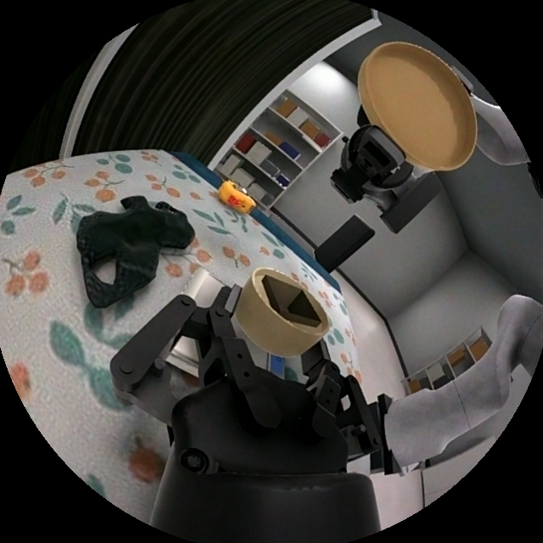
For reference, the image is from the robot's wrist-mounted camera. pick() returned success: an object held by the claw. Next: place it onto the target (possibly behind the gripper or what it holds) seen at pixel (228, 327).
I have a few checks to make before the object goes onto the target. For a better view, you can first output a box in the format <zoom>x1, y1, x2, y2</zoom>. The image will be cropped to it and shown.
<zoom>110, 160, 380, 430</zoom>
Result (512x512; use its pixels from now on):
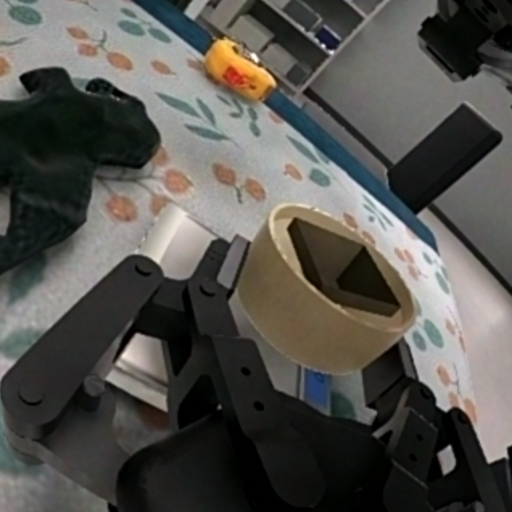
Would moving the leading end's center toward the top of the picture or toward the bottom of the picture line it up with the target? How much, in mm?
Up, 19.2 mm
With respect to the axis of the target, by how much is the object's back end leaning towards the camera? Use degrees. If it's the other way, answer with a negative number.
-4
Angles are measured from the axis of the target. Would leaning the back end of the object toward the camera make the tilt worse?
No
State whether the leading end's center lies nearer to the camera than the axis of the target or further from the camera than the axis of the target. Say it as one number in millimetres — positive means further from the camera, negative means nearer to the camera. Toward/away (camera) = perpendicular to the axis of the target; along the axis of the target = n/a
1.6
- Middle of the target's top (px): (224, 317)
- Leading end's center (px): (306, 310)
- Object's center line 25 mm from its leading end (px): (342, 267)
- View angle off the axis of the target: 43°
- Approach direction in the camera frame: [-0.65, 0.61, 0.45]
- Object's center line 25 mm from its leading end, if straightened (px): (350, 278)
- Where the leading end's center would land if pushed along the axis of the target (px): (252, 348)
